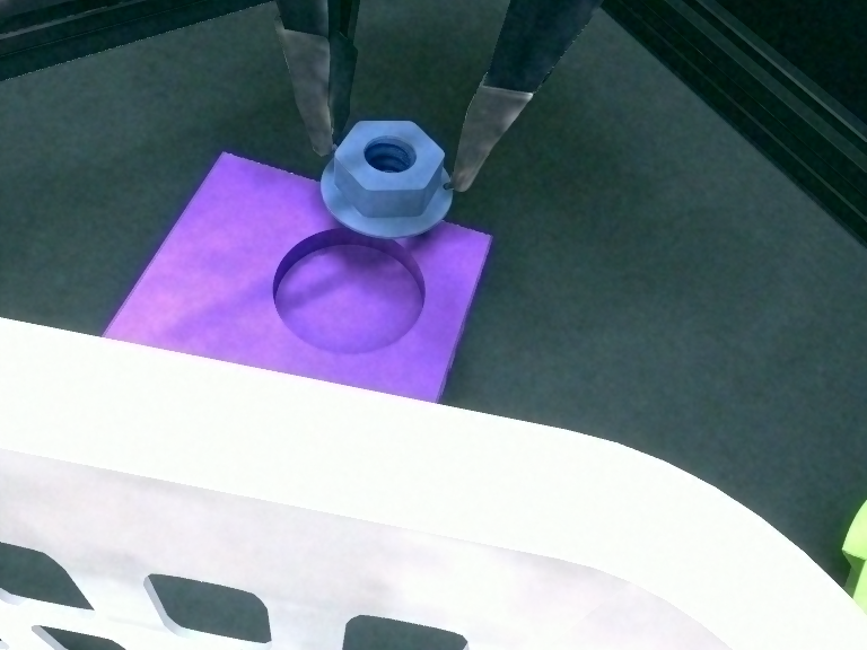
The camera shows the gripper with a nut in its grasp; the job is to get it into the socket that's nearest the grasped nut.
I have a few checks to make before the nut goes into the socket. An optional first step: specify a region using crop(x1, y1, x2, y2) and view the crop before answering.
crop(210, 50, 660, 500)
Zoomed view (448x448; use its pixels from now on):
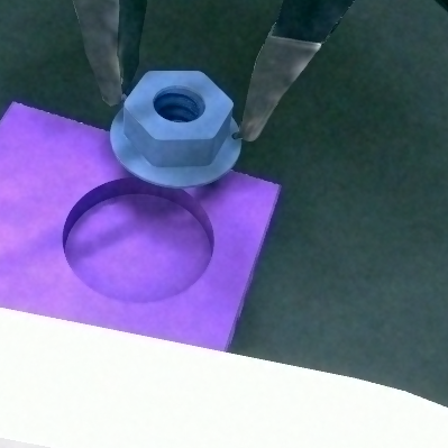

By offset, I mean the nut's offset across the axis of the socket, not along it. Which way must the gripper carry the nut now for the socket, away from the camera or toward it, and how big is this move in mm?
Toward the camera, 23 mm.

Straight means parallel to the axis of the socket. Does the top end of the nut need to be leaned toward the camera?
Yes

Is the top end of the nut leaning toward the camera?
No
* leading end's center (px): (176, 139)
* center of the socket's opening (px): (139, 236)
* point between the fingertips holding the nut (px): (181, 121)
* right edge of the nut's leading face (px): (240, 144)
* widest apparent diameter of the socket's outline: 151 px
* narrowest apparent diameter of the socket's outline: 125 px
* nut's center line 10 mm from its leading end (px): (178, 111)
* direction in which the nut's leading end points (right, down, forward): [-0.12, 0.56, 0.82]
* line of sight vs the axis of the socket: 34°
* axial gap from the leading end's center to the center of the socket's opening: 12 mm
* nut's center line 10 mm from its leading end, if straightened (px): (178, 112)
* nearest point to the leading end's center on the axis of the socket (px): (140, 208)
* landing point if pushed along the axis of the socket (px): (173, 170)
